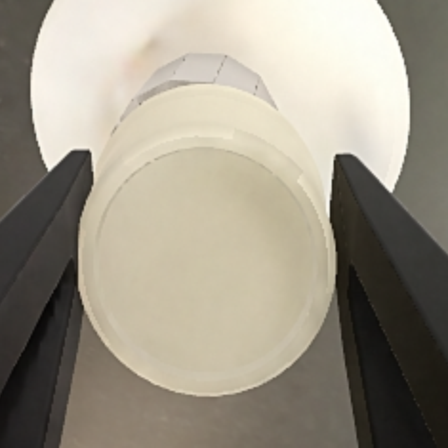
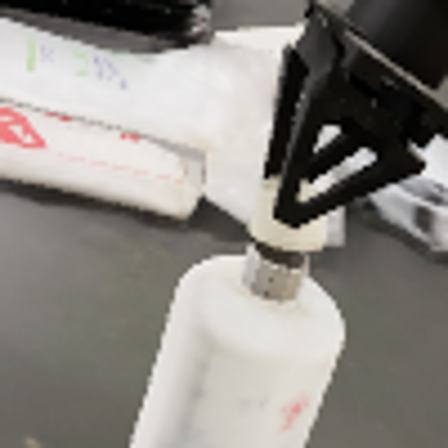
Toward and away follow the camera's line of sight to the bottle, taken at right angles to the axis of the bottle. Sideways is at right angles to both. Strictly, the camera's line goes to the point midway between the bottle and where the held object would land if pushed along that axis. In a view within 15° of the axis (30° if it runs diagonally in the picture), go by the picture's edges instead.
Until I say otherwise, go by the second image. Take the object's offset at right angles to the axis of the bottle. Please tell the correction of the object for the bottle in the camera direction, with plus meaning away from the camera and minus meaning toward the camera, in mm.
-5.2 mm

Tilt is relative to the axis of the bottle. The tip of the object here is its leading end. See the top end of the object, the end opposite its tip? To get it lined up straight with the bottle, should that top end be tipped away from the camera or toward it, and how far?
Toward the camera, 6 degrees.

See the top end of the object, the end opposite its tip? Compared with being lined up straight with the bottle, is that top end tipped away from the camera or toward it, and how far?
Away from the camera, 6 degrees.

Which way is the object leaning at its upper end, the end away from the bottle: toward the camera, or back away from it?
Back away from it

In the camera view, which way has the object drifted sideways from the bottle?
To the right

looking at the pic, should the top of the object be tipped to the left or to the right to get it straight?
right

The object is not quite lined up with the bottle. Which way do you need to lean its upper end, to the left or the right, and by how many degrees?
To the right, 8°

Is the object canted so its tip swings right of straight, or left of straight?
Right
